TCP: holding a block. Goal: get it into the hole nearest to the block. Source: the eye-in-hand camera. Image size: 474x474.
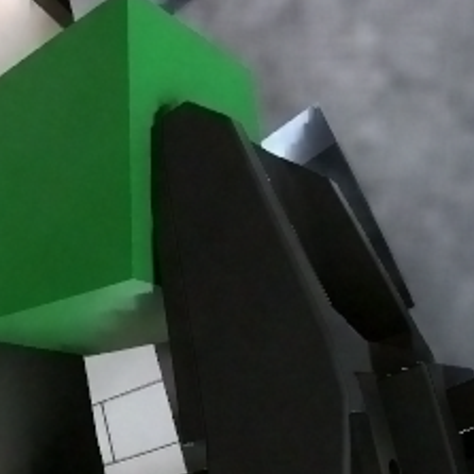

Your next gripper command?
Twist the block 15° anticlockwise, as seen from its rear end. Move the block 2.3 mm toward the viewer. Then push it straight in.
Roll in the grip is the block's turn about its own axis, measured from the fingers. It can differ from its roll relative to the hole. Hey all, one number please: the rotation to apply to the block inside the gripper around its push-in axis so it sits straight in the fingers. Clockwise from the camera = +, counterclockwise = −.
-10°
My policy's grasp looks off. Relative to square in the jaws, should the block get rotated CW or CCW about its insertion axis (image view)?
CCW
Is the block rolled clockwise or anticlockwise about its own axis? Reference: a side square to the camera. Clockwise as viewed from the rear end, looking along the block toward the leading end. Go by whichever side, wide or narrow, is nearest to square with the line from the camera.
anticlockwise
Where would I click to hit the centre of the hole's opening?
(267, 255)
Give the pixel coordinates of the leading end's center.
(166, 220)
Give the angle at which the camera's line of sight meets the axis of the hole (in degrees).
34°
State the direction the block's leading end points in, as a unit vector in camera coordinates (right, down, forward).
[0.68, 0.31, 0.66]
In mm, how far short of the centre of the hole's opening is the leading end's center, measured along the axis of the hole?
25.6 mm
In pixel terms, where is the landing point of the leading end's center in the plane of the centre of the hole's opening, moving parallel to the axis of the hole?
(257, 253)
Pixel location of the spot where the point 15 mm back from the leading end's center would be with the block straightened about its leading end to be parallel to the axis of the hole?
(96, 193)
